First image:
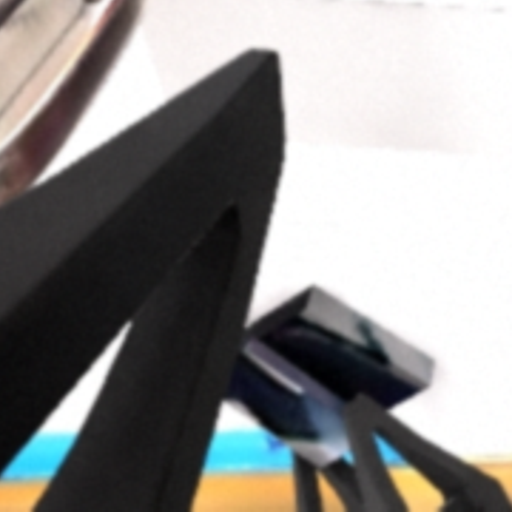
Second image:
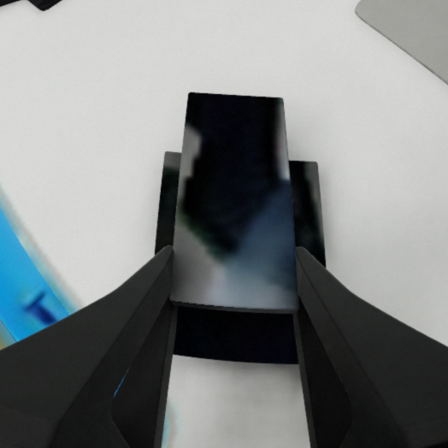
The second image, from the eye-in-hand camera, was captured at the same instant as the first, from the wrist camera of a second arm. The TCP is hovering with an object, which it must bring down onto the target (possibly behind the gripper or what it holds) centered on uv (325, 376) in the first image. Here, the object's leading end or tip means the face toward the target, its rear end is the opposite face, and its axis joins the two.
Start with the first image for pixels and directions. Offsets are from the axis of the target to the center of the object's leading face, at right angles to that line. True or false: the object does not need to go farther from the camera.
False
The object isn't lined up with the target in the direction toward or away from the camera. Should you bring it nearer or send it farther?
Farther
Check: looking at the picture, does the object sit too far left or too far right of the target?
Too far left
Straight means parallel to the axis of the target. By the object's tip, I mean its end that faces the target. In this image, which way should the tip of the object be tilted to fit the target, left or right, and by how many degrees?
Left, 5 degrees
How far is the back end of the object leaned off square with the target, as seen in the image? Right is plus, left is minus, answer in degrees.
-5°
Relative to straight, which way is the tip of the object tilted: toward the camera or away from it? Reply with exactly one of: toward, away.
away
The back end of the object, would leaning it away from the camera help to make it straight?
Yes
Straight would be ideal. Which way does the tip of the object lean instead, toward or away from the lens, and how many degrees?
Away from the lens, 3°
